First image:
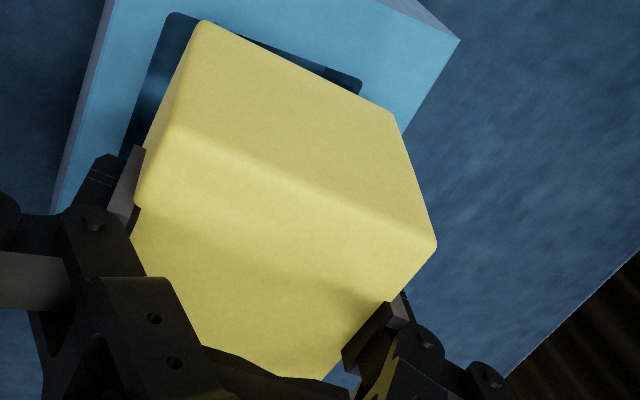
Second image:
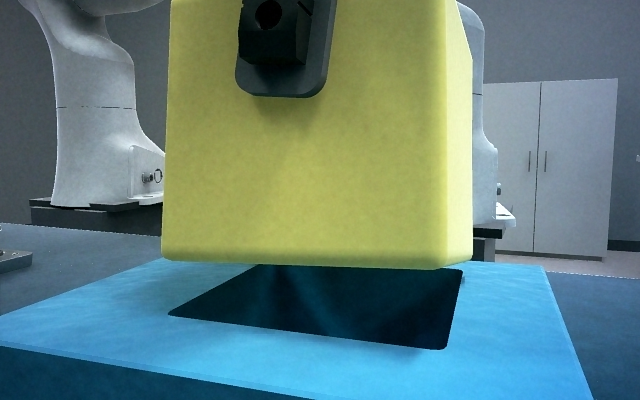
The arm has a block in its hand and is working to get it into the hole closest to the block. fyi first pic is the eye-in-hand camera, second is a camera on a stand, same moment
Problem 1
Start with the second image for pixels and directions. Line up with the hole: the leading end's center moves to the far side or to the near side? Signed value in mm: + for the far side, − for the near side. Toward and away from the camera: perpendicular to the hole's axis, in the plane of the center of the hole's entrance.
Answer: +5.9
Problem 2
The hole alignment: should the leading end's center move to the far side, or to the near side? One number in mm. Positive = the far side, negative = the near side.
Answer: +5.9
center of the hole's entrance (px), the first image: (235, 135)
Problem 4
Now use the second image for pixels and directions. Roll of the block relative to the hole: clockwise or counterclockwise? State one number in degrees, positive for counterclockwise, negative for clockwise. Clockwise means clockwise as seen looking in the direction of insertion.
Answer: -3
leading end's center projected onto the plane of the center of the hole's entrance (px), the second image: (336, 294)
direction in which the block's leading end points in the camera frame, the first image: [-0.05, -0.59, 0.81]
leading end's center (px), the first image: (256, 149)
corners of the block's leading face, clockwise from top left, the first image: (200, 14), (394, 112), (298, 250), (126, 185)
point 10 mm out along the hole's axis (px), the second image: (335, 256)
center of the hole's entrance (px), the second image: (335, 288)
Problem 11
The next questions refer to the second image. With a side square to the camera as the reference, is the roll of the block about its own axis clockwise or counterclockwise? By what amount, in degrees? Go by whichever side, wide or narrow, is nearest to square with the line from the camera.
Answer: clockwise, 19 degrees
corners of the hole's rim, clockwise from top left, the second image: (162, 315), (275, 254), (464, 269), (445, 351)
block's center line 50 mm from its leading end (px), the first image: (248, 242)
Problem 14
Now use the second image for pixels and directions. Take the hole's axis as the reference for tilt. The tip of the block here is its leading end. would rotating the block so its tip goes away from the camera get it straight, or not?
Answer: yes
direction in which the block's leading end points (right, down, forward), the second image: [-0.02, 1.00, -0.09]
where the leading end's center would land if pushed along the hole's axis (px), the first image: (251, 135)
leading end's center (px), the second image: (336, 261)
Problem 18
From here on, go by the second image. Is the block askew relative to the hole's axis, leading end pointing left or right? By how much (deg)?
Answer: left, 1 degree
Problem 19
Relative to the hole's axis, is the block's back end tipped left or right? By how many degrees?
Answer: right, 1 degree
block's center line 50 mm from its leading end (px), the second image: (339, 92)
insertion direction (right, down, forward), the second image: [0.00, 0.99, 0.12]
